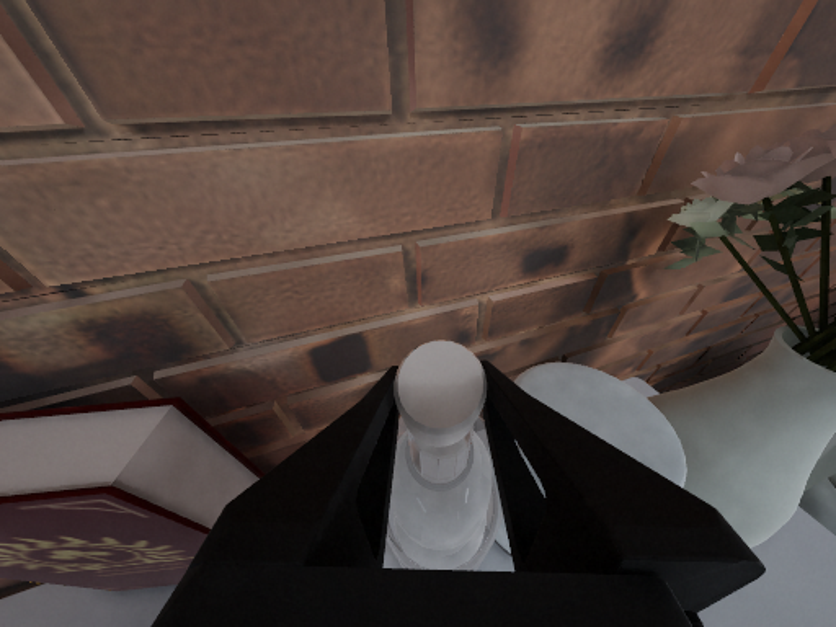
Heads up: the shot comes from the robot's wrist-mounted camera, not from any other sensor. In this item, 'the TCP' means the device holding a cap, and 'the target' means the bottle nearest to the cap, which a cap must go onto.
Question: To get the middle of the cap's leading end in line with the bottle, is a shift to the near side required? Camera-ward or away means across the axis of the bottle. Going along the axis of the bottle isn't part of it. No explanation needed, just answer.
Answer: yes

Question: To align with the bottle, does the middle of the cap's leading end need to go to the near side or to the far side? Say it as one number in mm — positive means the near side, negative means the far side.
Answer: 6.0

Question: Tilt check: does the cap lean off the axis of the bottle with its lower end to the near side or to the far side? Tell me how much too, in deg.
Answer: 17 degrees to the far side

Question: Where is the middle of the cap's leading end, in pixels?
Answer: (439, 402)

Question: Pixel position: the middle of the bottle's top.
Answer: (439, 423)

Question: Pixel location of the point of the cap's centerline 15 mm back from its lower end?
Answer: (439, 392)

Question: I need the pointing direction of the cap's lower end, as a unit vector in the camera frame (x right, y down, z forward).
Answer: [0.06, 0.56, 0.82]

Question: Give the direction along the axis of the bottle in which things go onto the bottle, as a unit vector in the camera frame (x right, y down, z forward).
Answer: [0.04, 0.78, 0.62]

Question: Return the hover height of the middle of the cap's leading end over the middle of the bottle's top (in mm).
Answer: 8.4

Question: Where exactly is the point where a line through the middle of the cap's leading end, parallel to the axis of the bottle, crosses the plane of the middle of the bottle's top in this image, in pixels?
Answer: (439, 411)
